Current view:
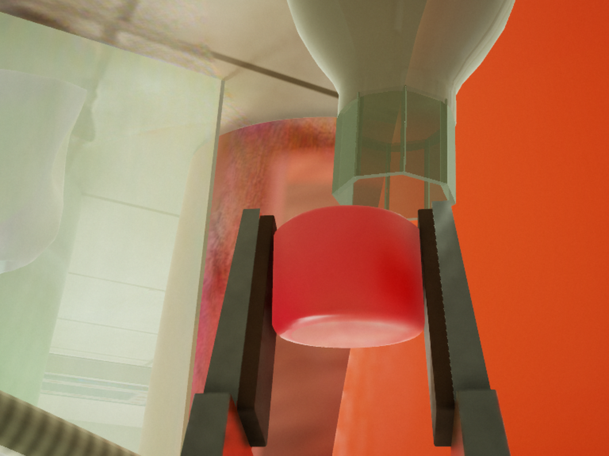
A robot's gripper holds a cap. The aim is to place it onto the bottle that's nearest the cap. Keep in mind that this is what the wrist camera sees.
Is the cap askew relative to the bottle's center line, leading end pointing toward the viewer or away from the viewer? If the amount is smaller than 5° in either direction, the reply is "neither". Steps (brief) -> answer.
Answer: If it were straight, the cap would be seen about 68° from end-on
It's seen about 69° from end-on
Its rear end leans 69 - 68 = 1° away from the viewer, so its leading end points toward the viewer
=> neither

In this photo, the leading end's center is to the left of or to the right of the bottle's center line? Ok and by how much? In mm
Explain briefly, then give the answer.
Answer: Leading end at [346, 230], bottle at [393, 199]
Gap along the axis ≈ 5.7 mm
Pushed straight on, it lands at [348, 206]
Its miss has a component of 45.4 px to the left
Scale that way ≈ 4.69 px/mm
Offset = 45.4 / 4.69 = 9.7 mm
=> Left, 9.7 mm

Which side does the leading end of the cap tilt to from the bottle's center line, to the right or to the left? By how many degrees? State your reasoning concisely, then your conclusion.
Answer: Leading end at [346, 230]
20 mm back along its center line: [348, 321]
If it were straight, that would be at [341, 321]
The difference has a component of 6.6 px to the right
At about 4.9 px/mm, that's 6.6 / 4.9 = 1.3 mm
Its rear end leans asin(1.3 / 20) = 4° that way, so its leading end points to the left
=> Left, 4°

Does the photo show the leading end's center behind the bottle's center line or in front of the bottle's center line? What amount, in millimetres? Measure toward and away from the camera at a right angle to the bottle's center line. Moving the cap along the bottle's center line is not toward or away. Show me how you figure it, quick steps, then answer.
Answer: Leading end at [346, 230], bottle at [393, 199]
Gap along the axis ≈ 5.7 mm
Pushed straight on, it lands at [348, 206]
Its miss has a component of 9.1 px away from the viewer
Scale that way ≈ 1.91 px/mm
Offset = 9.1 / 1.91 = 4.8 mm
=> Behind, 4.8 mm

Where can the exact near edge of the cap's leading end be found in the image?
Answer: [345, 202]

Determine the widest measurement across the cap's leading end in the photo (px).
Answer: 142 px

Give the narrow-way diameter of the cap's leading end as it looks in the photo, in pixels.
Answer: 52 px

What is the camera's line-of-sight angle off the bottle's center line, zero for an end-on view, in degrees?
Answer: 65°

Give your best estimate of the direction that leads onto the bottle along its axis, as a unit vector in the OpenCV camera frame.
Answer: [0.07, -0.93, 0.37]

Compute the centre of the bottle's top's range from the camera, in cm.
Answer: 14.8 cm

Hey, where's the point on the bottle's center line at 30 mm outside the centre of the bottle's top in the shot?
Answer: [390, 339]

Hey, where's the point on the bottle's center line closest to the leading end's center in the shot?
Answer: [393, 224]
